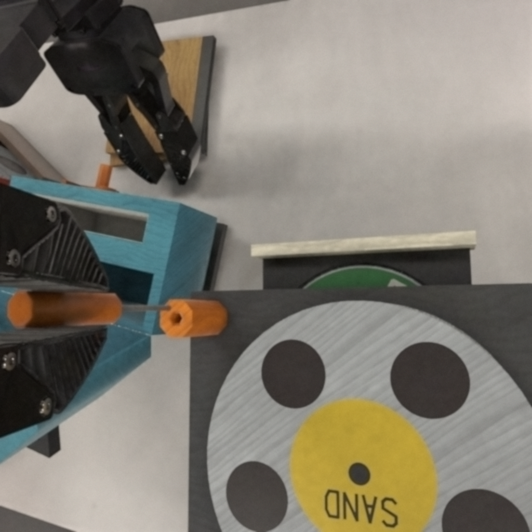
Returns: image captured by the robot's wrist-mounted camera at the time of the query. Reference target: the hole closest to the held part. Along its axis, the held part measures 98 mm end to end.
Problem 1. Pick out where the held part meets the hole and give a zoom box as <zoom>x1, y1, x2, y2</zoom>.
<zoom>100, 270, 200, 370</zoom>
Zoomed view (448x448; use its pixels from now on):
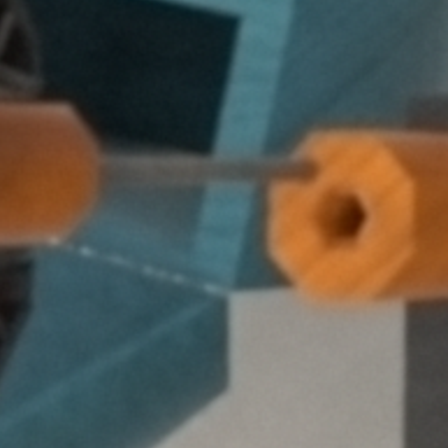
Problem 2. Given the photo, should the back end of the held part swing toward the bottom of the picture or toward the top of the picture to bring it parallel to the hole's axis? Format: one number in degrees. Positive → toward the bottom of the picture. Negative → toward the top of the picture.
-0.8
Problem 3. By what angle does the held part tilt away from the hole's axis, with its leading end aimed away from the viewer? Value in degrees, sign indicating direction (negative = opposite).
-1.4
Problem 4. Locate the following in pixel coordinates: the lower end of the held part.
(313, 170)
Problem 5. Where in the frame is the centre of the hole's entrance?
(340, 216)
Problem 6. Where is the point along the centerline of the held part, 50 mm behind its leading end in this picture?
(38, 172)
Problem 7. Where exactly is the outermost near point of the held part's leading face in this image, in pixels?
(325, 170)
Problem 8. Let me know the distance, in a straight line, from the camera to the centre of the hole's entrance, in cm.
27.9 cm
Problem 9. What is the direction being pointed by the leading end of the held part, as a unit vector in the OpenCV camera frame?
[0.40, 0.08, 0.92]
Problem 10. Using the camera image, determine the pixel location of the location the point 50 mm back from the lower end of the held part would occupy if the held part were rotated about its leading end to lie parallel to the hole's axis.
(47, 165)
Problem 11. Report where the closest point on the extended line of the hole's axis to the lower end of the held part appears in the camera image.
(312, 217)
